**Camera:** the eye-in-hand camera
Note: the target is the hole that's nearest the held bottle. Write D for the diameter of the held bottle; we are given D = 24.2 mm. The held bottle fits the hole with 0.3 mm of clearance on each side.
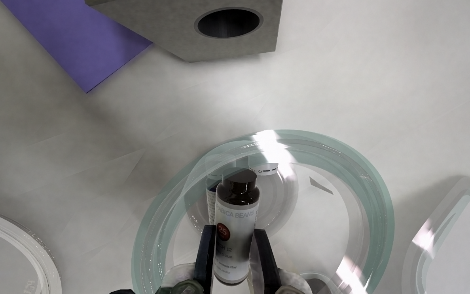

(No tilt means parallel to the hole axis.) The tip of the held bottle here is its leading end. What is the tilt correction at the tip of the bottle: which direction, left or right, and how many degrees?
Left, 8.3°
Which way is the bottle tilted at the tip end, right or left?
Right
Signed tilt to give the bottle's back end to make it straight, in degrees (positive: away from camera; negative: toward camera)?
-5.9°
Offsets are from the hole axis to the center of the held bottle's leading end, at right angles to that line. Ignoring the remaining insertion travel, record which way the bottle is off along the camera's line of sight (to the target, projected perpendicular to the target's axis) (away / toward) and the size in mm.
Away, 7 mm
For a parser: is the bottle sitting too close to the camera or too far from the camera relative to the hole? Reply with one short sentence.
It is too far from the camera.
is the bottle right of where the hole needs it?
yes
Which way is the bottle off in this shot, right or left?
It's off to the right.
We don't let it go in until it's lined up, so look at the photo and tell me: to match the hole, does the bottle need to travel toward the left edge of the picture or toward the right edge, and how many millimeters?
Toward the left edge, 1 mm
